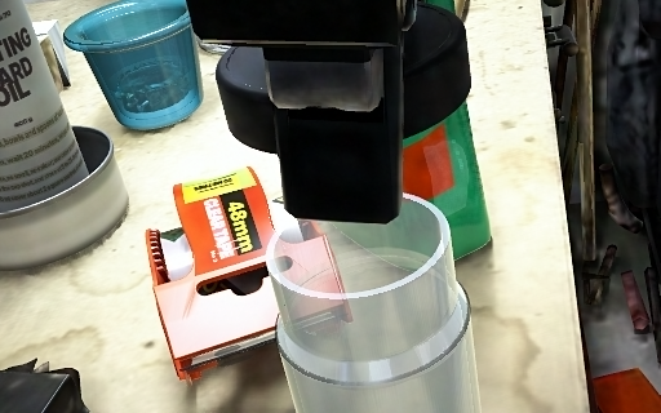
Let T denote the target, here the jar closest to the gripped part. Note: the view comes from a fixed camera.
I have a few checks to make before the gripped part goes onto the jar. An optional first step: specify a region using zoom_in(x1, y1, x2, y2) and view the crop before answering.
zoom_in(120, 0, 510, 390)
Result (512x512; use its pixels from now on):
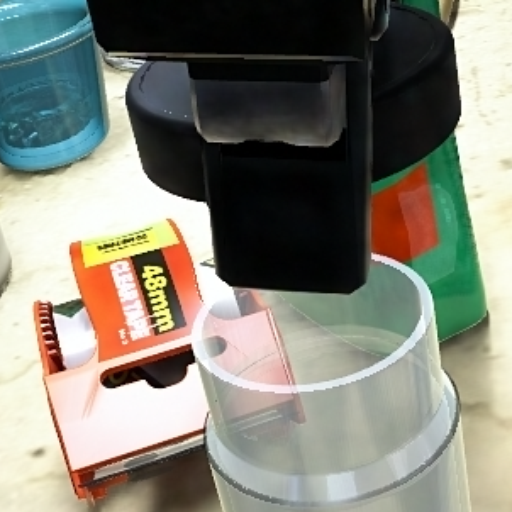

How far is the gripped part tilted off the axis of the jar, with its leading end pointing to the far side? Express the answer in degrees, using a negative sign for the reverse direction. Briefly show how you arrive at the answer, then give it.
If it were straight, the gripped part would be seen about 66° from end-on
It's seen about 67° from end-on
Its back end leans 67 - 66 = 1° to the far side, so its leading end points to the near side
So: -1

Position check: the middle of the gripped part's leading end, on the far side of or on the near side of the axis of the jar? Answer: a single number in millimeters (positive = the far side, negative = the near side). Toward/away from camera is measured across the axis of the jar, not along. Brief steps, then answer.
Leading end at [299, 128], jar at [310, 315]
Gap along the axis ≈ 30.9 mm
Pushed straight on, it lands at [328, 290]
Its miss has a component of 21.2 px to the far side
Scale that way ≈ 3.25 px/mm
Offset = 21.2 / 3.25 = 6.5 mm
So: 6.5

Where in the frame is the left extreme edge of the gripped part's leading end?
[141, 158]

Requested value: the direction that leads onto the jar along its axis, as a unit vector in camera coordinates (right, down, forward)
[0.17, 0.84, 0.52]

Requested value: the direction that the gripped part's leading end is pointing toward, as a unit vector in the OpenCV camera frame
[0.18, 0.84, 0.51]

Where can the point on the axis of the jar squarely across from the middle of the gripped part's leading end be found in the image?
[278, 150]
